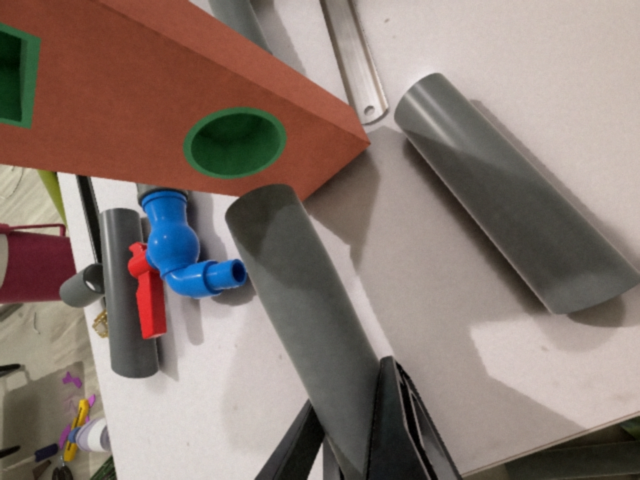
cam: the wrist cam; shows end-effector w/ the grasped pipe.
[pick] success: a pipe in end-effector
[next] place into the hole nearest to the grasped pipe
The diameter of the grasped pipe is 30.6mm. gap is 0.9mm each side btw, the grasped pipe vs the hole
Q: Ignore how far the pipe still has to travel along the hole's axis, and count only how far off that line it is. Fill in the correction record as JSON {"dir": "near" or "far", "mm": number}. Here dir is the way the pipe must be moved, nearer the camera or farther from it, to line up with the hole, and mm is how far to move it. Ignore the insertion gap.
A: {"dir": "near", "mm": 15}
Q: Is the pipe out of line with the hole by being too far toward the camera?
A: No
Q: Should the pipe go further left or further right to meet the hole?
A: left
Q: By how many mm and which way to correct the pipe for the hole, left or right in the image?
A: 1 mm left
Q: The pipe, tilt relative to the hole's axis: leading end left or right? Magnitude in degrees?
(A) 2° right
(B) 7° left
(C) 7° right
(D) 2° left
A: B
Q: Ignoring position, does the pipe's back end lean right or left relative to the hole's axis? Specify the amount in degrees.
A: right, 7°
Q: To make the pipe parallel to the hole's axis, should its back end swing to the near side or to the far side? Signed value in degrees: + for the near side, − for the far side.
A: 3
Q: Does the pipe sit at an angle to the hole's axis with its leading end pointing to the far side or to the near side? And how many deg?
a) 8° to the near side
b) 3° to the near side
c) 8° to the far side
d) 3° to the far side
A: b
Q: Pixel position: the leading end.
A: x=260, y=205
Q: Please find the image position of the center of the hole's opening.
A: x=238, y=148
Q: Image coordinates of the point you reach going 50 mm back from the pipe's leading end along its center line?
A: x=316, y=320
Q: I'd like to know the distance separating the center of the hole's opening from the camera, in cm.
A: 11.2 cm
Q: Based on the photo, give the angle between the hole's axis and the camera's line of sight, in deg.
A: 51°
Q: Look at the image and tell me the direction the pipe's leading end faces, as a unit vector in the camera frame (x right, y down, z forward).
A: [-0.45, -0.86, 0.23]
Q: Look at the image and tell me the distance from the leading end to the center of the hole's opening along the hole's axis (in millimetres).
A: 17 mm
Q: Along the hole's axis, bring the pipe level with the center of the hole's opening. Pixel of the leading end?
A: x=249, y=171
